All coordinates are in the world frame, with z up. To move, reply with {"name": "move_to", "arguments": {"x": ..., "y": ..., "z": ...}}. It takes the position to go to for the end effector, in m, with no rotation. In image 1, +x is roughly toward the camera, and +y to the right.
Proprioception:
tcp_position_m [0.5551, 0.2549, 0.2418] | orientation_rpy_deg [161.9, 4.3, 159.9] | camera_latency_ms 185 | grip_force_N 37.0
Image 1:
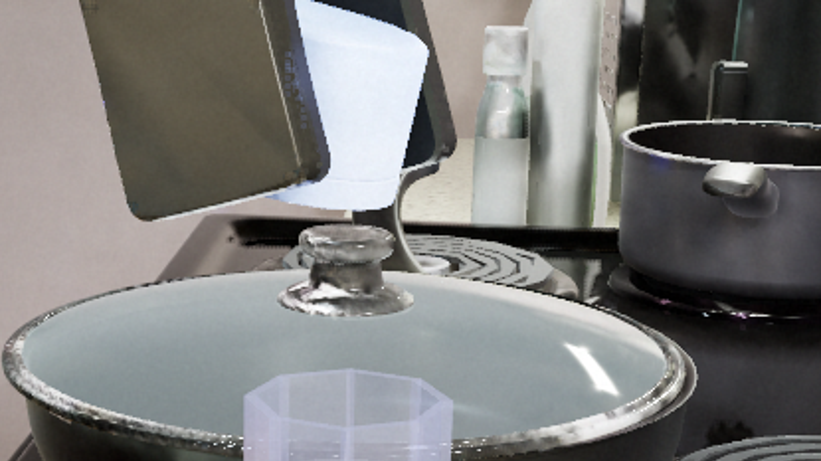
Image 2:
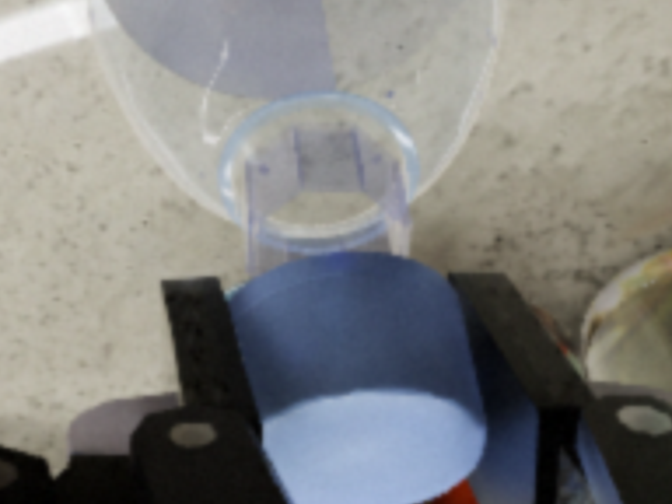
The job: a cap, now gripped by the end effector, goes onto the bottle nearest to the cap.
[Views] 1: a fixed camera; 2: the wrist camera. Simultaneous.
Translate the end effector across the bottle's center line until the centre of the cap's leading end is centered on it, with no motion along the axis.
{"name": "move_to", "arguments": {"x": 0.5567, "y": 0.2649, "z": 0.2418}}

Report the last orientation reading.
[161.9, 4.3, 159.9]

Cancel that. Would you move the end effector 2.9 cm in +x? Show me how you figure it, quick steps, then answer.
Now at [0.5551, 0.2549, 0.2418]
Move by [0.0290, 0.0000, 0.0000]
x: 0.5551 + 0.0290 = 0.5841
y: 0.2549 + 0.0000 = 0.2549
z: 0.2418 + 0.0000 = 0.2418
Answer: {"name": "move_to", "arguments": {"x": 0.5841, "y": 0.2549, "z": 0.2418}}
